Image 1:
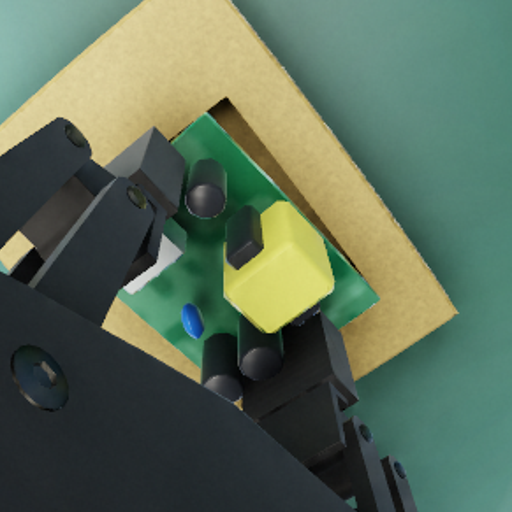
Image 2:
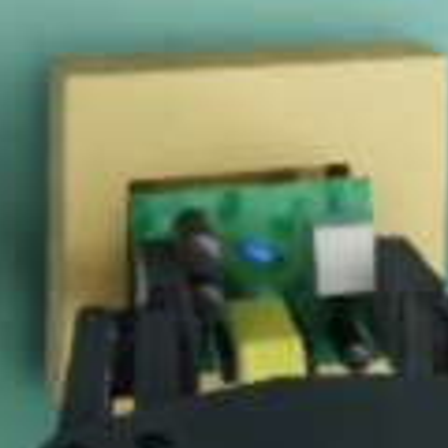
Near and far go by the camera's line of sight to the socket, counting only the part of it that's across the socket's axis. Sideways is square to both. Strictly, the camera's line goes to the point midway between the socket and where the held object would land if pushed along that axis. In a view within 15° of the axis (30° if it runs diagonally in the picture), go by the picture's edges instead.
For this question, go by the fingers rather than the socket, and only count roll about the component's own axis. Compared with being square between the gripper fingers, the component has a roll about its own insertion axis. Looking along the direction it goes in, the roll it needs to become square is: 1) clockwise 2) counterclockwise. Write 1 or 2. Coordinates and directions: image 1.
1

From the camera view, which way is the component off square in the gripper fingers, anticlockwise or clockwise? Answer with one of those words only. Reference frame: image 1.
anticlockwise

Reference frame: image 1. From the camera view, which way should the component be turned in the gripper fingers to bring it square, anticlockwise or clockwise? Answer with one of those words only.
clockwise

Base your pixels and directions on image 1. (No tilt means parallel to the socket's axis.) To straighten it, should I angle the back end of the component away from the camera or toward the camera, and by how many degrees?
Toward the camera, 9 degrees

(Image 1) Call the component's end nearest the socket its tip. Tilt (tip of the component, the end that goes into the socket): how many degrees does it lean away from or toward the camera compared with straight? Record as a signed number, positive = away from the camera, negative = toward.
-9°

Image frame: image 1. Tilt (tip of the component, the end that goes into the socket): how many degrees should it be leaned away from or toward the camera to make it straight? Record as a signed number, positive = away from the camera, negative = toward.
9°

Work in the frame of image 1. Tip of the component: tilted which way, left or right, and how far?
8° to the left

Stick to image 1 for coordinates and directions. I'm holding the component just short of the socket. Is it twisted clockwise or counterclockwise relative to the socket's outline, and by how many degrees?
Counterclockwise, 4 degrees.

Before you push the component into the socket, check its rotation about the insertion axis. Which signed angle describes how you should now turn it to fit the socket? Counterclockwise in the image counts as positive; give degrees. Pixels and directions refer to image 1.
-4°

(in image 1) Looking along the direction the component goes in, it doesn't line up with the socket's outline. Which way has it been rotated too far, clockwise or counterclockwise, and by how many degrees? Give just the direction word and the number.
counterclockwise 4
